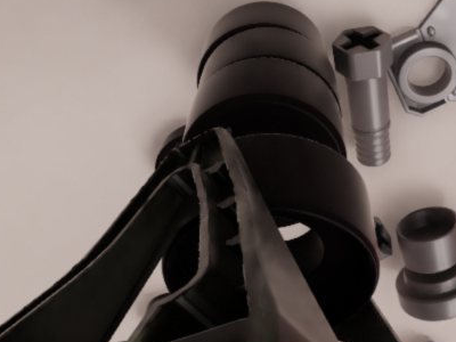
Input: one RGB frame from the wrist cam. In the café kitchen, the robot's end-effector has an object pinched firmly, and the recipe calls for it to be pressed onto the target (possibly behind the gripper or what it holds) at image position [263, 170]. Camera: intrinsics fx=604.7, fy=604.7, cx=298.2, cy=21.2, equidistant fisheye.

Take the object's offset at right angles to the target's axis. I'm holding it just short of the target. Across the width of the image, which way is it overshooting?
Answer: To the right.

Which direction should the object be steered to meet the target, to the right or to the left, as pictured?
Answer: It should be steered to the left.

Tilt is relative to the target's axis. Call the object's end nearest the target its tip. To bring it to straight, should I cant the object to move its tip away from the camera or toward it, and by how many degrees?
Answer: Tip away from the camera, 5°

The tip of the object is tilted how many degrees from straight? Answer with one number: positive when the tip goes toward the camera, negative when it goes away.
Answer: +5°

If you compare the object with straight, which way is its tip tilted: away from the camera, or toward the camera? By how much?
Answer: Toward the camera, 5 degrees

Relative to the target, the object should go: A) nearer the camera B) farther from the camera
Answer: B

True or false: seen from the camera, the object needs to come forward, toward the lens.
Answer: False

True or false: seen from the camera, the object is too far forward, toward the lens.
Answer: True
